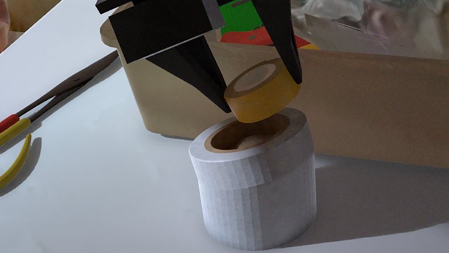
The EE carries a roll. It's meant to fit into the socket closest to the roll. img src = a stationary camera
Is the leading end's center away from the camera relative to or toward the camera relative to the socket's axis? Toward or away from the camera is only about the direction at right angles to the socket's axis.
Away
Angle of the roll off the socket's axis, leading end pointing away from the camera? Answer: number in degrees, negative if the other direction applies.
2.9
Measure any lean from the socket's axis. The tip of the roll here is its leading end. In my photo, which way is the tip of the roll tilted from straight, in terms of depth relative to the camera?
Away from the camera
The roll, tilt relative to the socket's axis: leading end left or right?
Right
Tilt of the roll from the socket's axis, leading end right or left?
Right
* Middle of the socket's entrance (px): (246, 132)
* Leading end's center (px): (269, 102)
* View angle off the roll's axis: 68.7°
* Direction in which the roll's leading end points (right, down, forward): [0.49, 0.79, 0.36]
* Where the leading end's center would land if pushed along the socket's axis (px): (272, 114)
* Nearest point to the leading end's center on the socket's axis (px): (242, 120)
